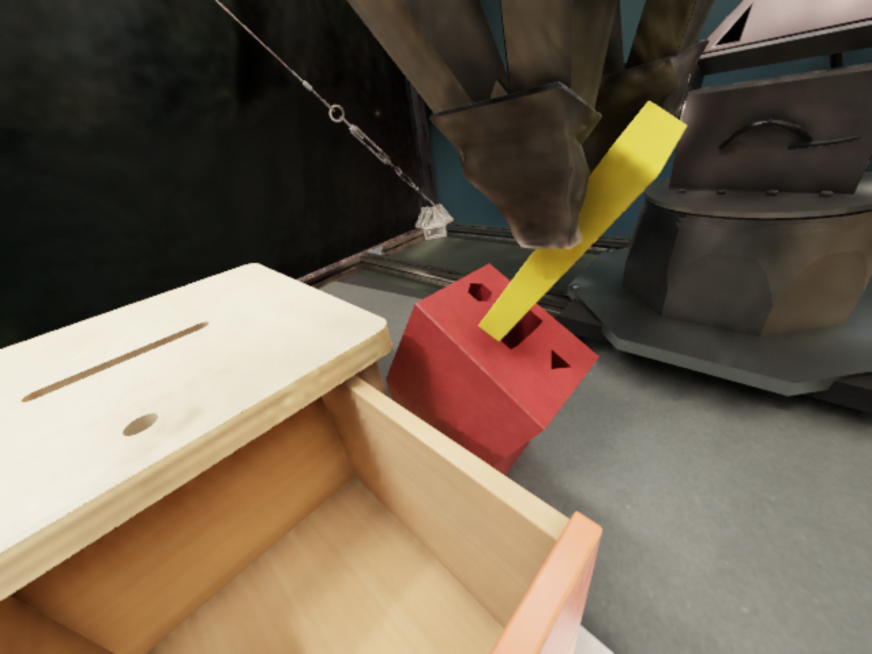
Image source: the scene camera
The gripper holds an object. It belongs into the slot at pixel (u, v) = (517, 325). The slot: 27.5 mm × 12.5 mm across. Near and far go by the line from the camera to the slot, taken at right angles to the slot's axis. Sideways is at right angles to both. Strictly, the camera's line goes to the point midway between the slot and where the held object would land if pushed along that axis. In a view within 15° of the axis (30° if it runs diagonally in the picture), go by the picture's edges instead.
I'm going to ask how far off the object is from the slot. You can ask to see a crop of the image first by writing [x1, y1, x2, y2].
[350, 30, 740, 420]
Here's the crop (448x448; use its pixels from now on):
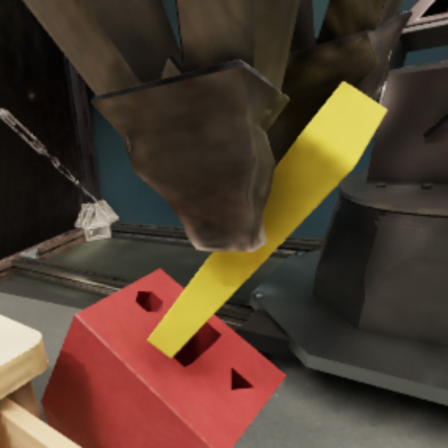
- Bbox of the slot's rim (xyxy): [159, 314, 222, 368]
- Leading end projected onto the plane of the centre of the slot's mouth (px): [164, 342]
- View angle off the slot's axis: 50°
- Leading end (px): [175, 326]
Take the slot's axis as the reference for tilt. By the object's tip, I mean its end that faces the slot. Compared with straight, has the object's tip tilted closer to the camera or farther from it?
Farther from the camera.
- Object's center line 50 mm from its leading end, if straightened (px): [268, 195]
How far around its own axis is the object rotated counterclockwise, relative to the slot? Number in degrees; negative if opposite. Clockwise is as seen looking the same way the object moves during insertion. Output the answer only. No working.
11
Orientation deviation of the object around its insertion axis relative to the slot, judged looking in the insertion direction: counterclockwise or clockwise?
counterclockwise
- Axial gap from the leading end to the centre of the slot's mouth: 9.1 mm
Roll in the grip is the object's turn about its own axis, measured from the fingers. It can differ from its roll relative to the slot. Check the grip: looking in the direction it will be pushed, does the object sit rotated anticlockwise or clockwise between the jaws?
It sits rotated anticlockwise between the jaws.
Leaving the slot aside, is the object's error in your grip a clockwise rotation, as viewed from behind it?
No
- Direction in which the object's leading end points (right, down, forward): [-0.22, 0.44, 0.87]
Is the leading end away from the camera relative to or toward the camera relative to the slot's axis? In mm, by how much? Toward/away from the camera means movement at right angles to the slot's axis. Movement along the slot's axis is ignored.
Toward, 10.3 mm
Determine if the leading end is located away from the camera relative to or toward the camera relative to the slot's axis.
Toward
